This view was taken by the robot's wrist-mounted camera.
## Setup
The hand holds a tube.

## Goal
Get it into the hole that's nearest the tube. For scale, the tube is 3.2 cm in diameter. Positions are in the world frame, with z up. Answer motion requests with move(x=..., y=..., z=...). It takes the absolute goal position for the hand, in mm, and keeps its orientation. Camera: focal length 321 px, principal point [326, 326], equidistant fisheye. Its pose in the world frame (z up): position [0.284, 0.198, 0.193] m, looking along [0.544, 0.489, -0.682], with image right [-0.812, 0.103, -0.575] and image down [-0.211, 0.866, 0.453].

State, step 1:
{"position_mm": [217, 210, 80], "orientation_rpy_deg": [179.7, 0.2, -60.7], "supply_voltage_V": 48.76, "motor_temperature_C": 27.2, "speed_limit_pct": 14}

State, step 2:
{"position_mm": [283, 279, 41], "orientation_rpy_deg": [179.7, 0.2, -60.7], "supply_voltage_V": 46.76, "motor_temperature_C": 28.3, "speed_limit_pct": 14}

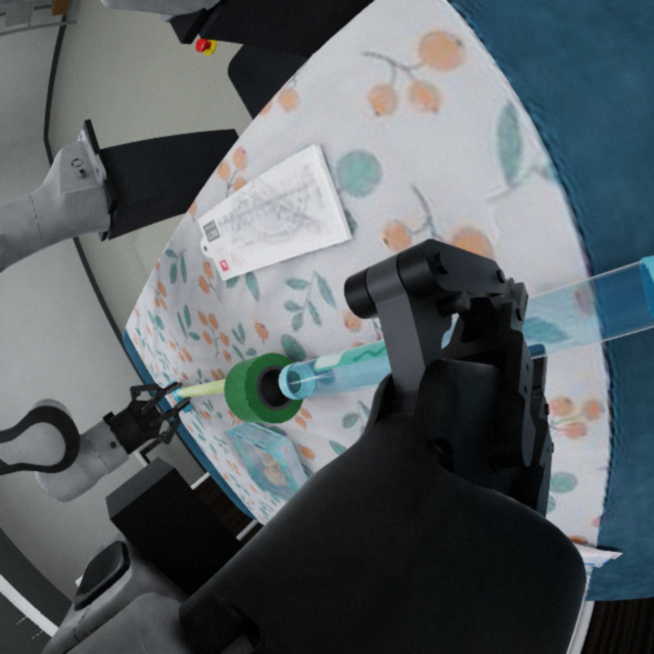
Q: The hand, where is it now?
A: [283, 279, 41]

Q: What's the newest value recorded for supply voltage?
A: 46.76 V

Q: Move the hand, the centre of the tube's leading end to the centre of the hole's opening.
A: move(x=306, y=295, z=42)

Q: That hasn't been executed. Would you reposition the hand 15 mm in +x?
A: move(x=298, y=279, z=41)
